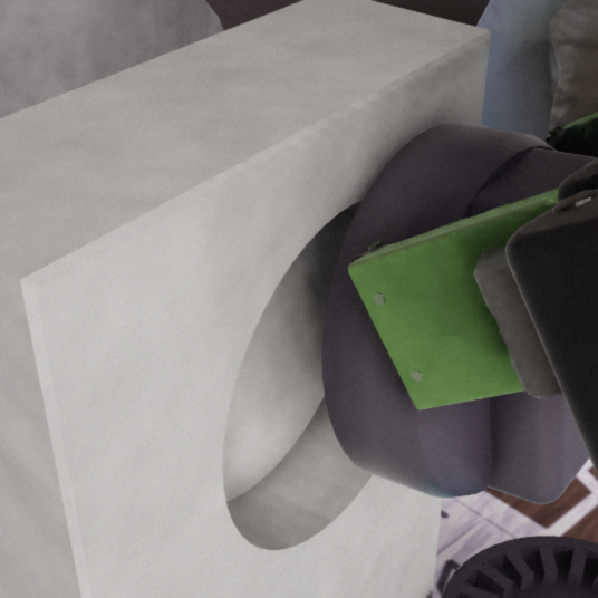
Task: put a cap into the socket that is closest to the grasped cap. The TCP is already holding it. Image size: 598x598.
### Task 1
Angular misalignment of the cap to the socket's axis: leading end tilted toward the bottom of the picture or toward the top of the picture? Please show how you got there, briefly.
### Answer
Leading end at x=428, y=305
10 mm back along its center line: x=477, y=318
If it were straight, that would be at x=478, y=324
The difference has a component of 5.1 px toward the top of the picture
At about 5.91 px/mm, that's 5.1 / 5.91 = 0.9 mm
Its tail end leans asin(0.9 / 10) = 5° that way, so its leading end points toward the bottom of the picture
=> down

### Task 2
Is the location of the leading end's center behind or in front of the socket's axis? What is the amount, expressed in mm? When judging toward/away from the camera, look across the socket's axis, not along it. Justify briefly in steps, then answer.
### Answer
Leading end at x=428, y=305, socket at x=342, y=378
Gap along the axis ≈ 5.5 mm
Pushed straight in, it lands at x=401, y=295
Its miss has a component of 25.0 px away from the viewer
Scale that way ≈ 2.54 px/mm
Offset = 25.0 / 2.54 = 9.8 mm
=> 9.8 mm behind

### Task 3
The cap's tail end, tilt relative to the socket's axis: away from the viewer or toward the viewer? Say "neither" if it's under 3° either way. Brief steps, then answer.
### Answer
If it were straight, the cap would be seen about 66° from end-on
It's seen about 61° from end-on
Its tail end leans 66 - 61 = 5° toward the viewer, so its leading end points away from the viewer
=> toward

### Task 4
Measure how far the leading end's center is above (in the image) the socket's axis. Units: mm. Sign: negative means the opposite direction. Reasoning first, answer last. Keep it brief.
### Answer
Leading end at x=428, y=305, socket at x=342, y=378
Gap along the axis ≈ 5.5 mm
Pushed straight in, it lands at x=401, y=295
Its miss has a component of 98.2 px toward the top of the picture
Scale that way ≈ 5.81 px/mm
Offset = 98.2 / 5.81 = 16.9 mm
=> +16.9
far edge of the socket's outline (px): x=412, y=398
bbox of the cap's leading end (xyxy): [319, 123, 513, 474]
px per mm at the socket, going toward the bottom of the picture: 5.9
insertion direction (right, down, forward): [-0.85, -0.36, 0.38]
